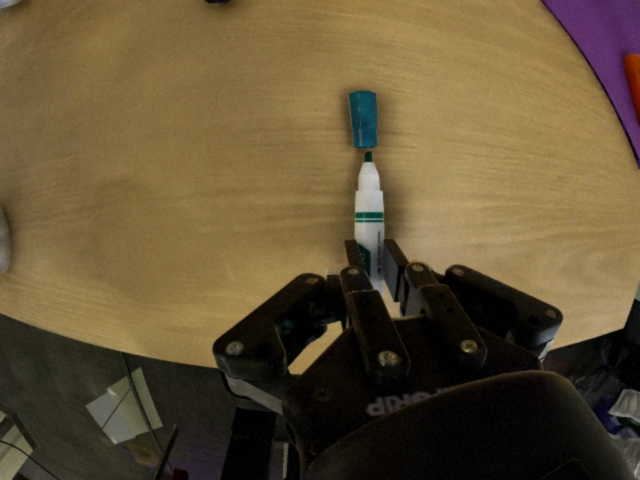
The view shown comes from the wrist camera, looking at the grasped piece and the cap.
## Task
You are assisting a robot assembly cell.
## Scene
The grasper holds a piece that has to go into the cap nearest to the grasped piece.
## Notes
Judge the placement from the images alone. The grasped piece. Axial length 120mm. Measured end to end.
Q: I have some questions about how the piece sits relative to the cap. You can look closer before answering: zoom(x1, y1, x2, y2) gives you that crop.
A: zoom(330, 110, 430, 210)
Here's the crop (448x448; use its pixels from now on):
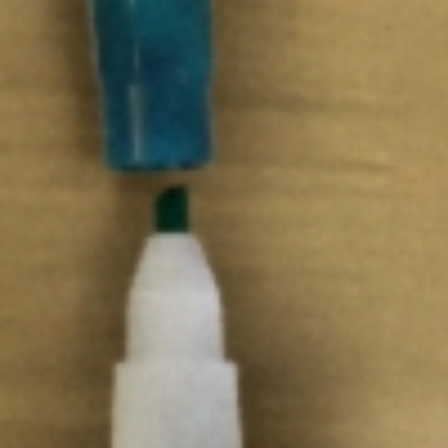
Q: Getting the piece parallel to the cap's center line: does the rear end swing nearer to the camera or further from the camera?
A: Further
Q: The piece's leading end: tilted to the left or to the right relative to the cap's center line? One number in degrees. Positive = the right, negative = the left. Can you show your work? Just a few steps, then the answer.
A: Leading end at (173, 183)
30 mm back along its center line: (178, 406)
If it were straight, that would be at (184, 405)
The difference has a component of 5.5 px to the left
At about 7.48 px/mm, that's 5.5 / 7.48 = 0.7 mm
Its rear end leans asin(0.7 / 30) = 1° that way, so its leading end points to the right
So: 1
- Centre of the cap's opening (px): (159, 167)
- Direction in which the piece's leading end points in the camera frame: [-0.01, -1.00, -0.07]
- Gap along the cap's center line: 2.2 mm
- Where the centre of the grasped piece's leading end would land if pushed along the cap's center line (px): (172, 167)
